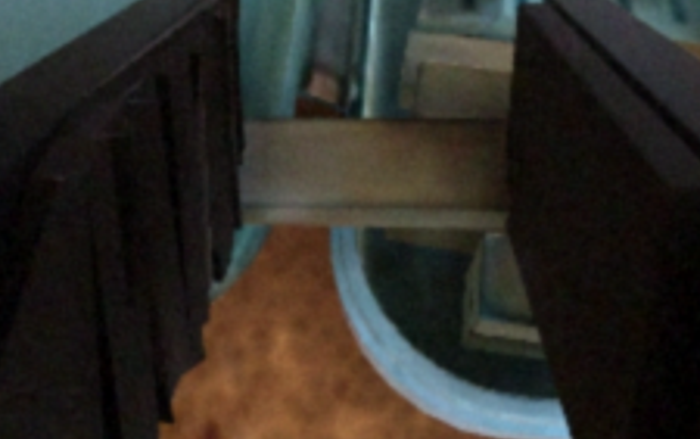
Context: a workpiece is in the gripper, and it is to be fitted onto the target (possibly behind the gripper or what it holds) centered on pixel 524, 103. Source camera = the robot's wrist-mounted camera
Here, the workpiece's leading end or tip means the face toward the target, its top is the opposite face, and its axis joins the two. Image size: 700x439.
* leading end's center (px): (373, 181)
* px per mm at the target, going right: 6.9
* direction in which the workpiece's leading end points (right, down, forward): [0.03, 0.51, 0.86]
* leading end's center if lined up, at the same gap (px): (534, 78)
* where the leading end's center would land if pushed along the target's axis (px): (373, 202)

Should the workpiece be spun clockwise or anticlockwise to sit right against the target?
clockwise

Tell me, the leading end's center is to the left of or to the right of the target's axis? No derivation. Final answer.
left

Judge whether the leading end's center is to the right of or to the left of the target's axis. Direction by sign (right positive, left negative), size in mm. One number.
-17.7

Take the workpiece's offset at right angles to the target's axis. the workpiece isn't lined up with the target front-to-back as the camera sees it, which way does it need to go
back, away from the camera
